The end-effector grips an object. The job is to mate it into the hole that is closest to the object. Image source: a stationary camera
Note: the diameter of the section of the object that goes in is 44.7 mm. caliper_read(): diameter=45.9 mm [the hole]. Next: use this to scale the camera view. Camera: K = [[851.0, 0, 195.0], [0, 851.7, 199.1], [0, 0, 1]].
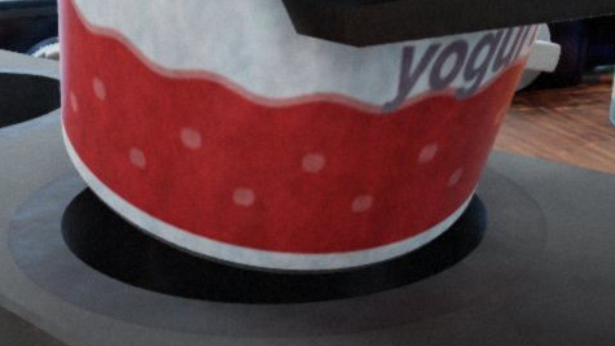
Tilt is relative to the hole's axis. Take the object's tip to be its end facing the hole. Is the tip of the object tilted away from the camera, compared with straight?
Yes
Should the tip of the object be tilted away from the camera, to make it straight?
No
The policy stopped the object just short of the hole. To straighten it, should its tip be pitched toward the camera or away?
Its tip should be pitched toward the camera.
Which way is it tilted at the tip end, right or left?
left
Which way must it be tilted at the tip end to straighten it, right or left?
right
